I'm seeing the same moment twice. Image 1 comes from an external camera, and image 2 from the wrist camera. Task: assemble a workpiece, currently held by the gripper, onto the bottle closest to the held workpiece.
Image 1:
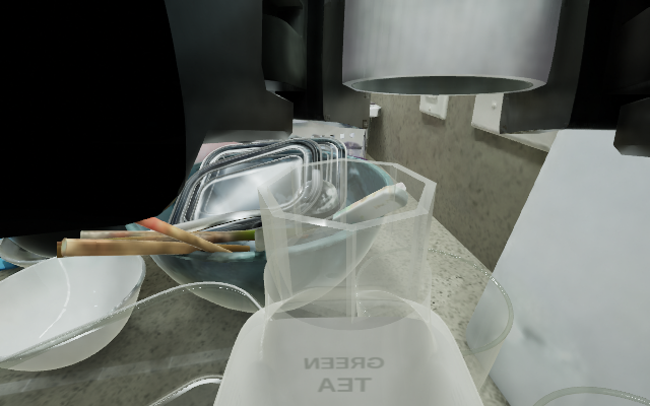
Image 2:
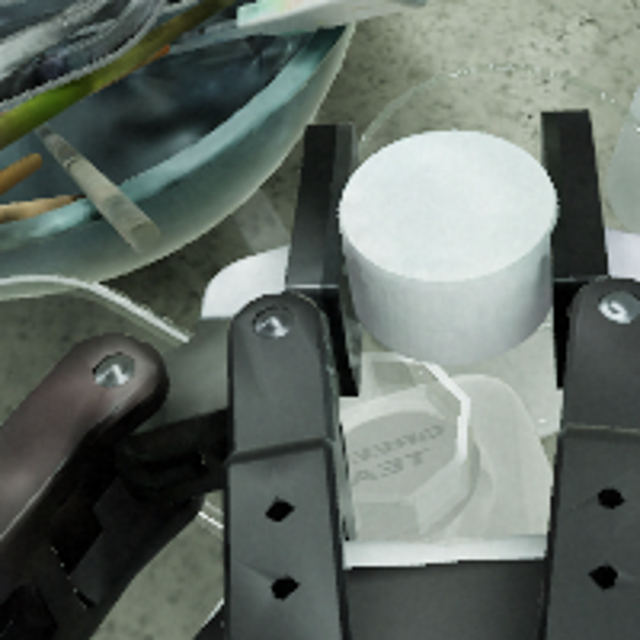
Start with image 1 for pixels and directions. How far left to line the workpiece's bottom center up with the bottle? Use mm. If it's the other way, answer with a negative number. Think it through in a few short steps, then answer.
Bottom at [434, 87], bottle at [346, 185]
Gap along the axis ≈ 11.2 mm
Pushed straight on, it lands at [426, 154]
Its miss has a component of 77.2 px right
Scale that way ≈ 6.41 px/mm
Offset = 77.2 / 6.41 = 12.0 mm
Answer: +12.0

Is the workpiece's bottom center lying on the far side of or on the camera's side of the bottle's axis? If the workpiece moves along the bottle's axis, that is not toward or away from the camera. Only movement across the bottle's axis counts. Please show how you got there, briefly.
Image 1: bottom at [434, 87], bottle at [346, 185]
Image 2: bottom at [453, 282], bottle at [388, 425]
Let g be the gap along the axis, d the offset away from image 1's camera, and s the offset to the right in image 1
s ≈ 12.0 mm
In image 1 it looks 15.7 mm out along the axis: 0.92 g + 0.38 d - 0.06 s = 15.7
In image 2 it looks 17.7 mm out along the axis: 0.41 g + 0.91 d - 0.1 s = 17.7
Solving: g = 11.4 mm, d = 15.6 mm
Answer: Far side

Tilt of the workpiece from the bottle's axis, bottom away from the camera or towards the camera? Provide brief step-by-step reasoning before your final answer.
If it were straight, the workpiece would be seen about 84° from end-on
It's seen about 96° from end-on
Its top leans 96 - 84 = 12° away from the camera, so its bottom points towards the camera
Answer: Towards

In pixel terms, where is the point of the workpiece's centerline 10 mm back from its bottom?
[442, 19]

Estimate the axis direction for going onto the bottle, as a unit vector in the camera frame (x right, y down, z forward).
[0.03, 0.90, 0.43]

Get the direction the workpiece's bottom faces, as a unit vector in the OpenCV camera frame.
[-0.03, 0.97, 0.25]

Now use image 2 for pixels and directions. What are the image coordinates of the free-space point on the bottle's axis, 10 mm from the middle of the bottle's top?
[381, 395]

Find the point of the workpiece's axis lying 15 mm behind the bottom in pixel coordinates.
[447, 209]

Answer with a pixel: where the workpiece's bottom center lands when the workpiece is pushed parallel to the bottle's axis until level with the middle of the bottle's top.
[456, 319]
